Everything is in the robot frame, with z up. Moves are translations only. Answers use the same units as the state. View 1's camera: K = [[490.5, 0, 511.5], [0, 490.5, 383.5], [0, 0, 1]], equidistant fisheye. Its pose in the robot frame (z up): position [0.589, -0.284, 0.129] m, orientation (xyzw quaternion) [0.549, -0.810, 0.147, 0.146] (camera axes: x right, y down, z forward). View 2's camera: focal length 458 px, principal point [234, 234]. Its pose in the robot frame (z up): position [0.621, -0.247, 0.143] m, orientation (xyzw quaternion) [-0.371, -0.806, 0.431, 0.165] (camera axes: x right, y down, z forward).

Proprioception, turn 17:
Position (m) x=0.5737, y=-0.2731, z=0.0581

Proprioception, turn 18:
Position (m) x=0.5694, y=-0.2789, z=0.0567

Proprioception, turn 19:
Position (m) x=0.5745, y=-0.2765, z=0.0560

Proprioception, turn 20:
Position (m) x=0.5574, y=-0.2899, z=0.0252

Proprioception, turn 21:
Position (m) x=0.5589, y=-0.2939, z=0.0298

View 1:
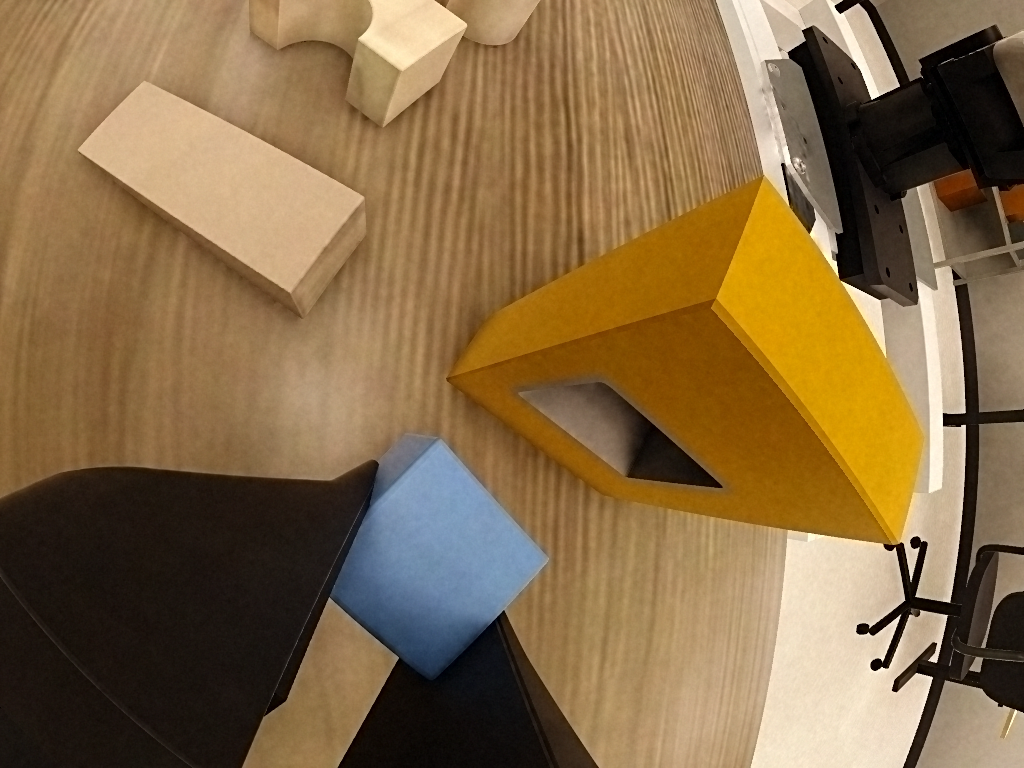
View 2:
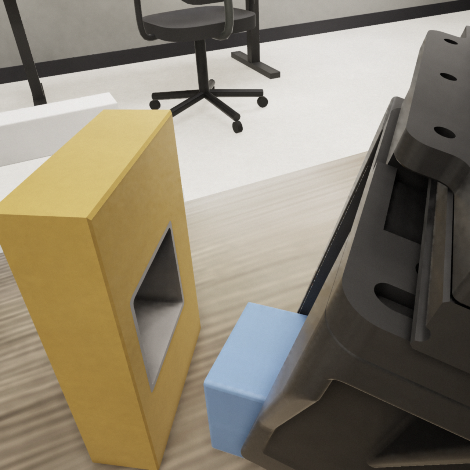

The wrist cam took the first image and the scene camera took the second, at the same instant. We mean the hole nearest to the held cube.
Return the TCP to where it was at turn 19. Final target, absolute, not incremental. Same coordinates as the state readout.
x=0.5745, y=-0.2765, z=0.0560

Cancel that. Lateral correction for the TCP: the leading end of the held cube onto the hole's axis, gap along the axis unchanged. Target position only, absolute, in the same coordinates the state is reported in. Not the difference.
x=0.5438, y=-0.3038, z=0.0366

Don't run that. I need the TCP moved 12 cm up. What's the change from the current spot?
x=0.0000, y=0.0000, z=0.1200
